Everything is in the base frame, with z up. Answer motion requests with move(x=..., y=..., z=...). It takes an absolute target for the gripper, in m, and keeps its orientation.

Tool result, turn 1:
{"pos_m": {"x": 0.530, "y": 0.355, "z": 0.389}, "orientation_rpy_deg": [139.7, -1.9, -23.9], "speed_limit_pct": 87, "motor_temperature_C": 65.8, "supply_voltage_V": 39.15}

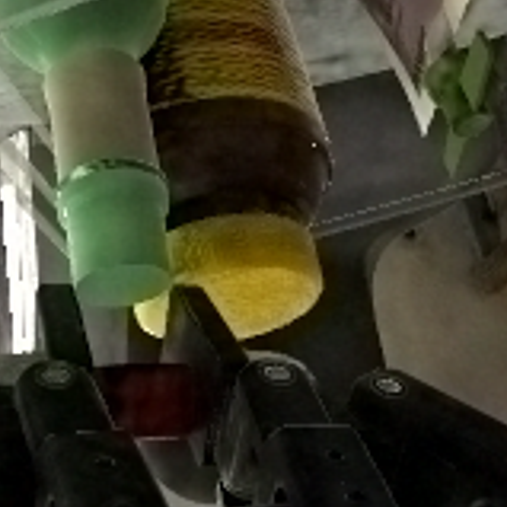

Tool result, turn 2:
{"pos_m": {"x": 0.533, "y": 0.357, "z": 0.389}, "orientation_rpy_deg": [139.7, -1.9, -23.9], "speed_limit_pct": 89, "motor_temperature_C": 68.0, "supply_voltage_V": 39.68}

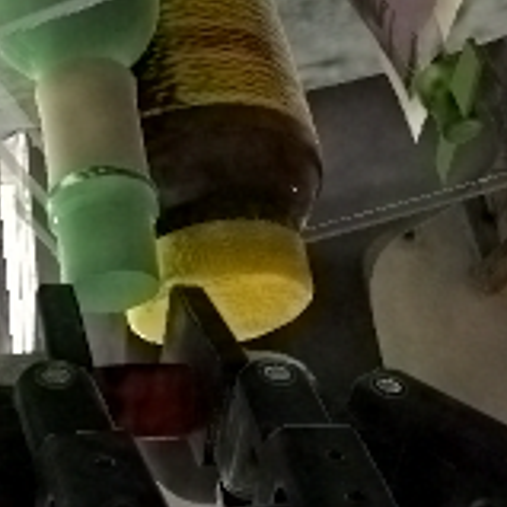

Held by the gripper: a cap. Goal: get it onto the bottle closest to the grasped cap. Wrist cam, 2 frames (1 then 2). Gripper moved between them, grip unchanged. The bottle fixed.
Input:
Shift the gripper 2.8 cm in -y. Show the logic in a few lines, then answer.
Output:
Now at {"x": 0.533, "y": 0.357, "z": 0.389}
Move by {"x": 0.000, "y": -0.028, "z": 0.000}
x: 0.533 + 0.000 = 0.533
y: 0.357 - 0.028 = 0.329
z: 0.389 + 0.000 = 0.389
=> move(x=0.533, y=0.329, z=0.389)
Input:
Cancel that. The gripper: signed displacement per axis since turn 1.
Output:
{"x": 0.003, "y": 0.002, "z": 0.000}
